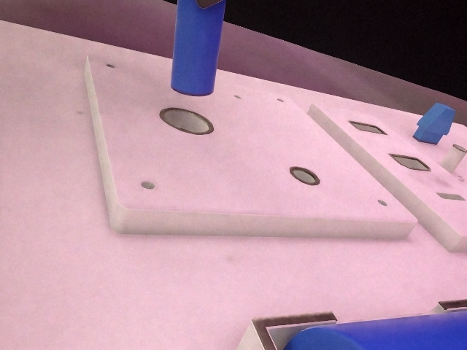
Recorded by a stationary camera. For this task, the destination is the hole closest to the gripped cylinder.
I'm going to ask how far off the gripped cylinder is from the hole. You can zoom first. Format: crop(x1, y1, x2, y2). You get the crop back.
crop(100, 0, 280, 180)
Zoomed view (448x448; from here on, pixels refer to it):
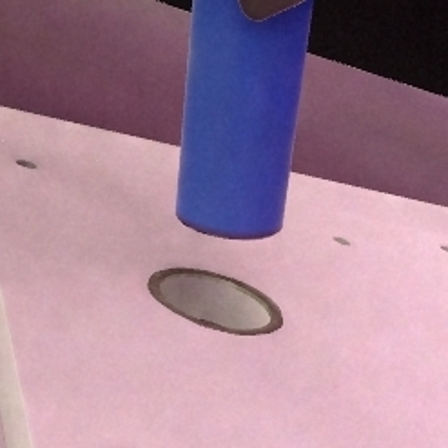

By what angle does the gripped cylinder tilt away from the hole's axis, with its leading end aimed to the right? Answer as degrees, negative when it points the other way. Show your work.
Leading end at [228, 222]
20 mm back along its center line: [244, 83]
If it were straight, that would be at [268, 90]
The difference has a component of 25.4 px to the left
At about 7.3 px/mm, that's 25.4 / 7.3 = 3.5 mm
Its tail end leans asin(3.5 / 20) = 10° that way, so its leading end points to the right
Answer: 10

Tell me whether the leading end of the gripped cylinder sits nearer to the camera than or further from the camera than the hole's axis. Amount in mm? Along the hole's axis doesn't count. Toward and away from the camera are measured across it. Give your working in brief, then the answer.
Leading end at [228, 222], hole at [216, 300]
Gap along the axis ≈ 12.6 mm
Pushed straight in, it lands at [206, 297]
Its miss has a component of 0.3 px nearer to the camera
Scale that way ≈ 2.54 px/mm
Offset = 0.3 / 2.54 = 0.1 mm
Answer: 0.1 mm nearer

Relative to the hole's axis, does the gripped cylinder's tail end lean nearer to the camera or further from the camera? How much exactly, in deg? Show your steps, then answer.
If it were straight, the gripped cylinder would be seen about 71° from end-on
It's seen about 71° from end-on
Its tail end leans 71 - 71 = 0°
Answer: 0 degrees

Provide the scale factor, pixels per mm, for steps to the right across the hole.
6.5

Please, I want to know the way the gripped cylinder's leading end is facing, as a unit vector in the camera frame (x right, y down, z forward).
[-0.15, 0.86, 0.49]

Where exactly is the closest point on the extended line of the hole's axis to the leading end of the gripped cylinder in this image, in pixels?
[239, 225]
